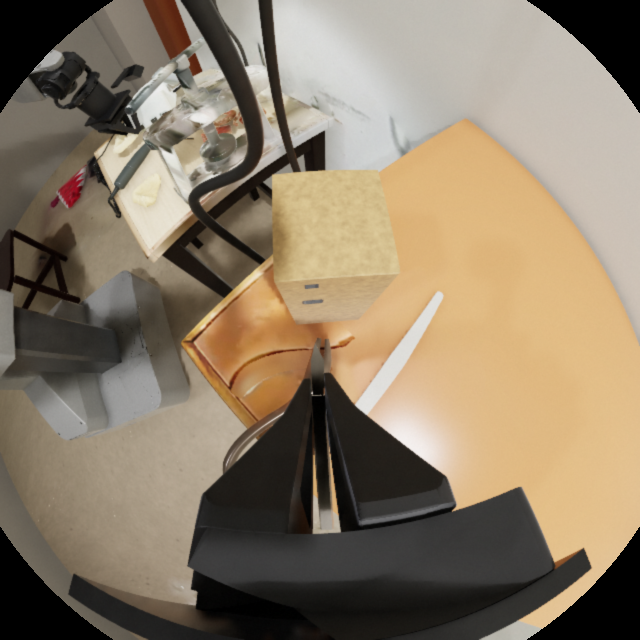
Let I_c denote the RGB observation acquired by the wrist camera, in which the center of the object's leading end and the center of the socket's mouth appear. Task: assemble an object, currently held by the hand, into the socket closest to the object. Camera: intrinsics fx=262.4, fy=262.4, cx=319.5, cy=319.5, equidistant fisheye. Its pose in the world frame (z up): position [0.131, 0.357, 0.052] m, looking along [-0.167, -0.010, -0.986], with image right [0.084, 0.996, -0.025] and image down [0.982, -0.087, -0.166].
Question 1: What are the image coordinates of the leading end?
(315, 342)
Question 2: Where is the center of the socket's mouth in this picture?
(312, 301)
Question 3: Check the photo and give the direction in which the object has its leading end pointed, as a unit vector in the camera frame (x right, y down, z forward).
[-0.06, -0.99, 0.14]
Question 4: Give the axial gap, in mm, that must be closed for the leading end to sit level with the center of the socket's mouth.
17.8 mm
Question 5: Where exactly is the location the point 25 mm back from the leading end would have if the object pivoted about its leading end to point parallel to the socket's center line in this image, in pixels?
(319, 397)
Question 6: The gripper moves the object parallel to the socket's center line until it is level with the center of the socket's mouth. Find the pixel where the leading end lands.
(312, 305)
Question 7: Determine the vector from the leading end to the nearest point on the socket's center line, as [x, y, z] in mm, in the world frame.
[0.0, 0.6, 6.0]
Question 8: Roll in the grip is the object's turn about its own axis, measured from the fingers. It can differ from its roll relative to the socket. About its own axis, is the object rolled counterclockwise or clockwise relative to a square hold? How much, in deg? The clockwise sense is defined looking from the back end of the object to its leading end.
Unclear from this view: probably between 12° clockwise and 19° counterclockwise. I'd look again from closer, or from another side.
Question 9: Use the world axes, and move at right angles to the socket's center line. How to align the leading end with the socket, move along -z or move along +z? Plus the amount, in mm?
6.0 mm +z
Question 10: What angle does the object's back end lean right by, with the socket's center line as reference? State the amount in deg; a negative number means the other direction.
-1
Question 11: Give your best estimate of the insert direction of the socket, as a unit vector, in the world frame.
[-1.00, 0.00, 0.00]
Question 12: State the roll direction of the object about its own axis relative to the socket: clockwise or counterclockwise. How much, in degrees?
Can't tell exactly from this view: somewhere between 2° clockwise and 29° counterclockwise. I'd look again from closer, or from another side.
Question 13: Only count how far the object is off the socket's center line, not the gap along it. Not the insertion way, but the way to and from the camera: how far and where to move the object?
6.1 mm closer to the camera
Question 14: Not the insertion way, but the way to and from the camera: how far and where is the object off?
6.1 mm too far from the camera
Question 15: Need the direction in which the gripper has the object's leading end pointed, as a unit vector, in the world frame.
[-1.00, 0.03, 0.03]
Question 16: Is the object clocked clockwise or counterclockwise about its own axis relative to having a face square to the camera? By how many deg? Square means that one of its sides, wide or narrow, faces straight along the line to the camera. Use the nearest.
Unclear from this view: probably between 15° clockwise and 16° counterclockwise. A closer look or another angle would help.
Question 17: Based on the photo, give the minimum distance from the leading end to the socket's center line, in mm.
6.1
